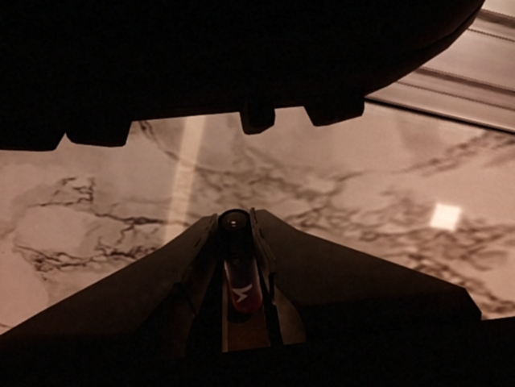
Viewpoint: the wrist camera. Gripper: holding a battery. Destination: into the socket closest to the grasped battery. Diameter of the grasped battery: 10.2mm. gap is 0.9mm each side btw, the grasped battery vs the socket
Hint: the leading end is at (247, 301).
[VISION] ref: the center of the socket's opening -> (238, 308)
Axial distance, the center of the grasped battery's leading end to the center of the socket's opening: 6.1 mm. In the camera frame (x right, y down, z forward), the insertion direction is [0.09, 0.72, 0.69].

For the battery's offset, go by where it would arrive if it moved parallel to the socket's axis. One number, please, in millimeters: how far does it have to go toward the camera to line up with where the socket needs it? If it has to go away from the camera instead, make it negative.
-2 mm
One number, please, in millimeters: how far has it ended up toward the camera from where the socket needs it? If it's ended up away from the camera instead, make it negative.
+2 mm
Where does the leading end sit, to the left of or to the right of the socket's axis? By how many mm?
right, 4 mm
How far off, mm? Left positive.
-4 mm
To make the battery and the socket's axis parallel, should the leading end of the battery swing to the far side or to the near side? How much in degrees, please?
near side, 1°
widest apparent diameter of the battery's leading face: 29 px
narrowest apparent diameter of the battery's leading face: 25 px
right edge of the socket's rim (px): (254, 304)
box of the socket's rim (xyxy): [222, 294, 254, 323]
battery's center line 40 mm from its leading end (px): (235, 228)
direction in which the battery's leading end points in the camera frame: [0.07, 0.71, 0.70]
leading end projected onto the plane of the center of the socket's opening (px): (249, 310)
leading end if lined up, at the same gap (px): (236, 299)
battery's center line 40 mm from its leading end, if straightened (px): (232, 227)
